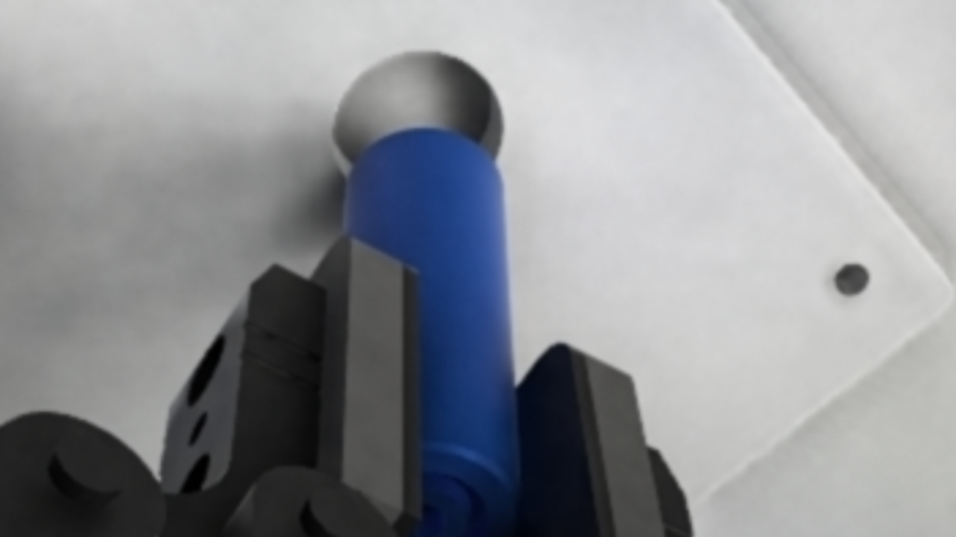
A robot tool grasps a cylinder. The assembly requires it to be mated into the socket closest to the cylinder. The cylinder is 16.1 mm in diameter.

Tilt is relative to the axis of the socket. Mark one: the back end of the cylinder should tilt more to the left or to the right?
right
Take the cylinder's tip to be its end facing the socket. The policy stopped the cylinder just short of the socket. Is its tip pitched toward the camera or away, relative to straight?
Its tip is pitched toward the camera.
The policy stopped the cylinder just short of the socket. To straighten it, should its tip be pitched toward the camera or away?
Its tip should be pitched away from the camera.
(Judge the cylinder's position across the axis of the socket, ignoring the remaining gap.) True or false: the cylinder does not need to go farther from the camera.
True
